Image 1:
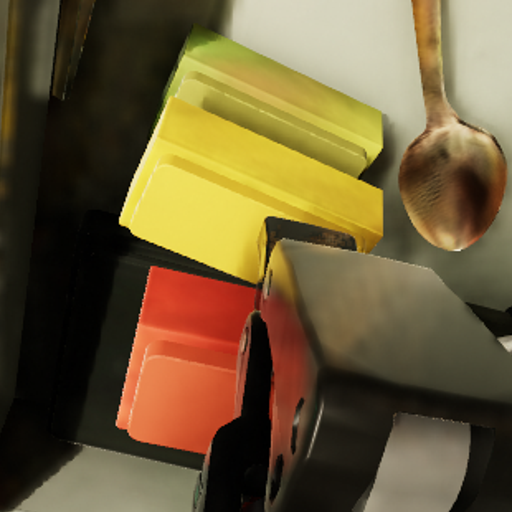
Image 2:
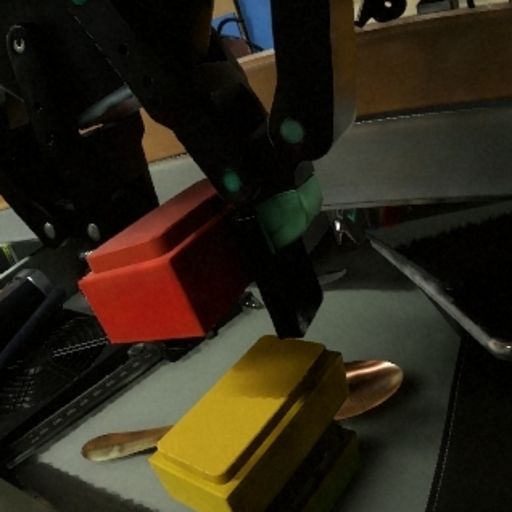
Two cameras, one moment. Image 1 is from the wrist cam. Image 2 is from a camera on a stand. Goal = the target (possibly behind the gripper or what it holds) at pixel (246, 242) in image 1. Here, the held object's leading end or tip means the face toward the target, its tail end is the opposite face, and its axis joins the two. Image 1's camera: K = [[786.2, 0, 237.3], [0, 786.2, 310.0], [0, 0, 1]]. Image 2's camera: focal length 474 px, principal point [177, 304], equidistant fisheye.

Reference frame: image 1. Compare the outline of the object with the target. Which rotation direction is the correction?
Clockwise
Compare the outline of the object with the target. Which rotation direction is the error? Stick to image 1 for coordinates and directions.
Counterclockwise
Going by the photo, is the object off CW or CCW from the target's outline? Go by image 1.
It's off 11° CCW.
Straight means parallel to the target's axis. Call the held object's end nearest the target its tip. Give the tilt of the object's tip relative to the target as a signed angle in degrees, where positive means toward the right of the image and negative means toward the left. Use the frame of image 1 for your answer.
-3°
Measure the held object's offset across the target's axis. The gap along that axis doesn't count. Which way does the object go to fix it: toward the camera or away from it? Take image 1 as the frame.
Away from the camera, 1.5 mm.
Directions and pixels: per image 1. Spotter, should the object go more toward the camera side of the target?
No
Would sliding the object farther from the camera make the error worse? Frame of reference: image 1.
No
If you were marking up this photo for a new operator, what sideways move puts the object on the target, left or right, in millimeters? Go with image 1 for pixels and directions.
Left, 10.5 mm
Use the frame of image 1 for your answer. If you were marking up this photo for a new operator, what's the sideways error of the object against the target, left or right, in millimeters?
Right, 10.5 mm
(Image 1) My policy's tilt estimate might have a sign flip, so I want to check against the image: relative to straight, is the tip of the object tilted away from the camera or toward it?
The tip is tilted away from the camera.
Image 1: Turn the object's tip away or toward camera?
toward
